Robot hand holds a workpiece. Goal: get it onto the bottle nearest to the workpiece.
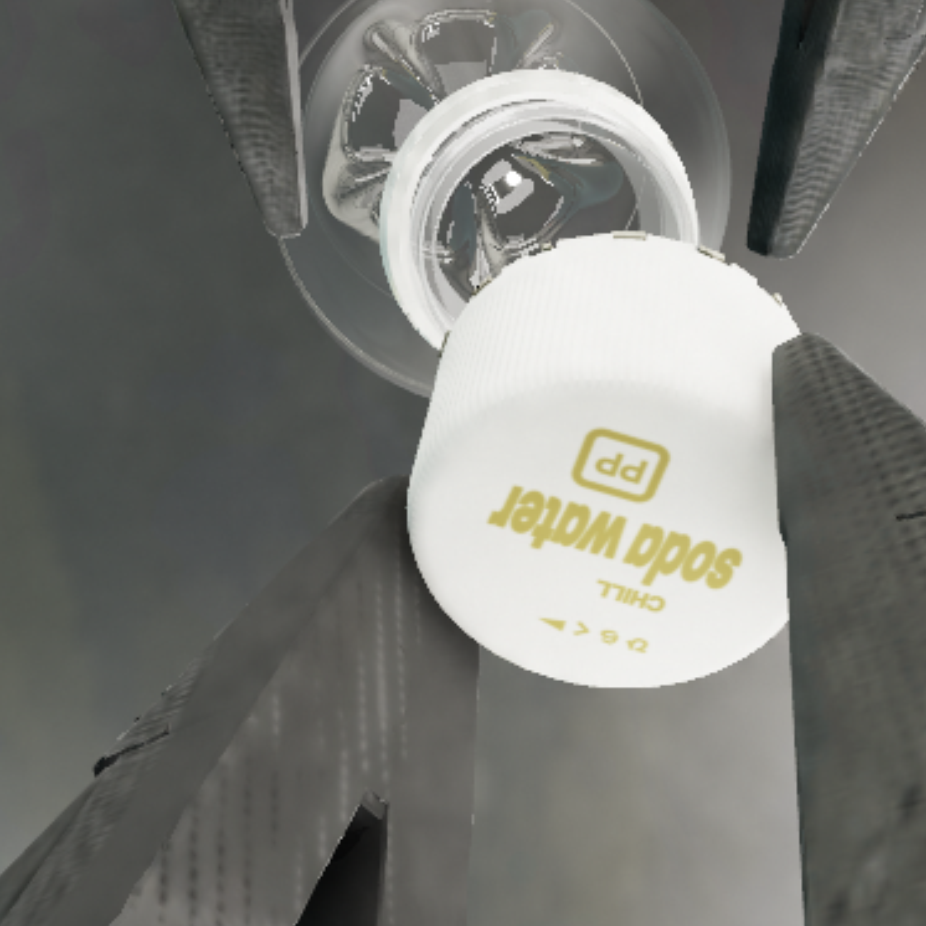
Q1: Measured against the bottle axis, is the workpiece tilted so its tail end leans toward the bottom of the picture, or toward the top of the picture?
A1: Down
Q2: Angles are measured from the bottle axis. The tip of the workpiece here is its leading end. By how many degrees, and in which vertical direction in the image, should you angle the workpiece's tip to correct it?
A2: 23.6° down
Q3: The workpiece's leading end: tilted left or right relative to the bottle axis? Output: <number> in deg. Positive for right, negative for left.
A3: 10.6
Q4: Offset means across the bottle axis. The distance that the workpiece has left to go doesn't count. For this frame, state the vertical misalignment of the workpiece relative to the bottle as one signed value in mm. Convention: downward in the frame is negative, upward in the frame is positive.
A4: -10 mm
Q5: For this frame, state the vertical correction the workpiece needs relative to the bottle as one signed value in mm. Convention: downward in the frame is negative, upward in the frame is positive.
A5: +10 mm
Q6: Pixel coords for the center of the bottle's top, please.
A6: [559, 255]
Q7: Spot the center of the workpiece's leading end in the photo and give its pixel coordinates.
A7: [627, 394]
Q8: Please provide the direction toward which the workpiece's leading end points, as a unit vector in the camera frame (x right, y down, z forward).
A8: [0.07, -0.54, 0.84]
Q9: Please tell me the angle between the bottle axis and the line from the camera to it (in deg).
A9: 9.0 degrees
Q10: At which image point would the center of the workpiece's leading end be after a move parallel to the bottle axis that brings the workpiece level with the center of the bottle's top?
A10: [606, 362]
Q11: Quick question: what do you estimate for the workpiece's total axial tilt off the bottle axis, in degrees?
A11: 26.2 degrees
